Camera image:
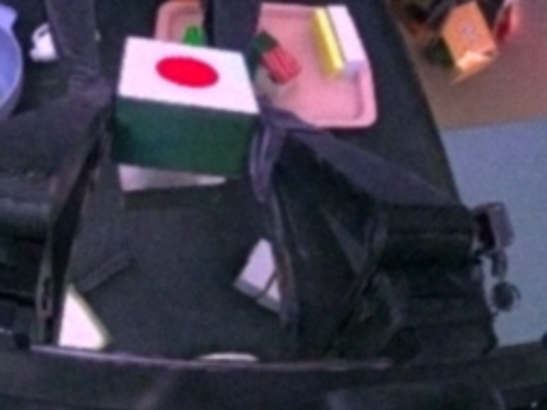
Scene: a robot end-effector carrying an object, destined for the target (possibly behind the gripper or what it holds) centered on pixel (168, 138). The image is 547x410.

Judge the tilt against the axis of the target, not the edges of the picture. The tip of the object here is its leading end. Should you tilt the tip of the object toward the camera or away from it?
away
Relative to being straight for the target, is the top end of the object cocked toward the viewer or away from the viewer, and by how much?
Away from the viewer, 29.8°
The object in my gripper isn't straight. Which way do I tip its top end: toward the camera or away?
Toward the camera.
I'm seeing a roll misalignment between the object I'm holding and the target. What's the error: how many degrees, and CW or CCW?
9.4° CW
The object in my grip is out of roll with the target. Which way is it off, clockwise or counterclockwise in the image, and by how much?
Clockwise, by 9.4°.
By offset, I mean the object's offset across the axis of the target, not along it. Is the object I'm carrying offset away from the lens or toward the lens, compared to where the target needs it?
It's offset toward the lens.
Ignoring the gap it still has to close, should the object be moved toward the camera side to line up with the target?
No
